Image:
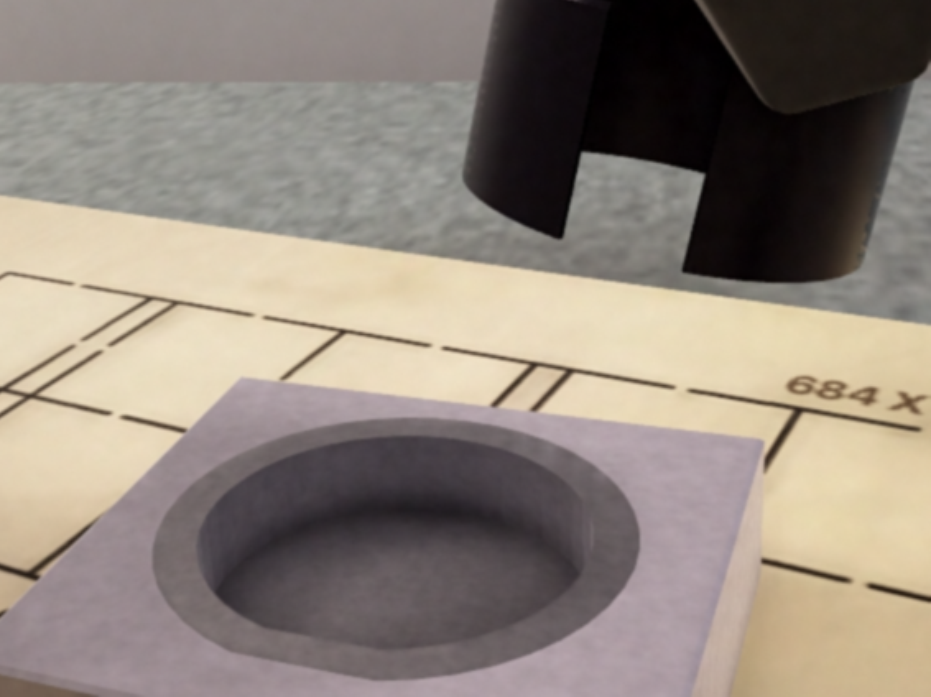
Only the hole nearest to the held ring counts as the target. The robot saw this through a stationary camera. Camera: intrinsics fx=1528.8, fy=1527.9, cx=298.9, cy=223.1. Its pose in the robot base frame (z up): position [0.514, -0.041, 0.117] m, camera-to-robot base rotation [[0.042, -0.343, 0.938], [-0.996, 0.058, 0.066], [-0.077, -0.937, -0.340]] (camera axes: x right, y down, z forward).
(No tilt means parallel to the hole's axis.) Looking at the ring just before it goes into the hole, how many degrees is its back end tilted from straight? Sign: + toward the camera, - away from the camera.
-3.4°
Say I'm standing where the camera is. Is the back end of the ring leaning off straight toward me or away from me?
Away
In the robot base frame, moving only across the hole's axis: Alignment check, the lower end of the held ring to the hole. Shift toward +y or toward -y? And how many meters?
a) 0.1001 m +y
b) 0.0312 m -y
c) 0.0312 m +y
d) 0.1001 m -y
c
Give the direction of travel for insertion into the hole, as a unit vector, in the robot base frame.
[0.00, 0.00, -1.00]
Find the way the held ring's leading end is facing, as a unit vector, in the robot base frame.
[-0.04, 0.22, -0.97]
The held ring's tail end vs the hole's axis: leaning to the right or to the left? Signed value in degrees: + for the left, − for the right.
-12.7
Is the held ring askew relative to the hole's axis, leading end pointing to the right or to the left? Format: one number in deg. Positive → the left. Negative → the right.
12.7
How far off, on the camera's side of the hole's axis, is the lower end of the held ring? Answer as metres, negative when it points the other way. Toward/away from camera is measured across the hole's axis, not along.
-0.0045
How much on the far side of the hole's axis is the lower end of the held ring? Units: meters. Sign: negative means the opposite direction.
0.0045
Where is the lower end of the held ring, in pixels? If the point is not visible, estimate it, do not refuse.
(658,208)
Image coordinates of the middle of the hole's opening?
(392,529)
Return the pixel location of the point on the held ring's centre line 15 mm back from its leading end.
(689,75)
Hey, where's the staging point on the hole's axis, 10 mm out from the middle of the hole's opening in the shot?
(388,454)
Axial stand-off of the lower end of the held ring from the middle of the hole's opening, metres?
0.0376 m
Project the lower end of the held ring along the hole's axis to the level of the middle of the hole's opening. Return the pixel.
(657,508)
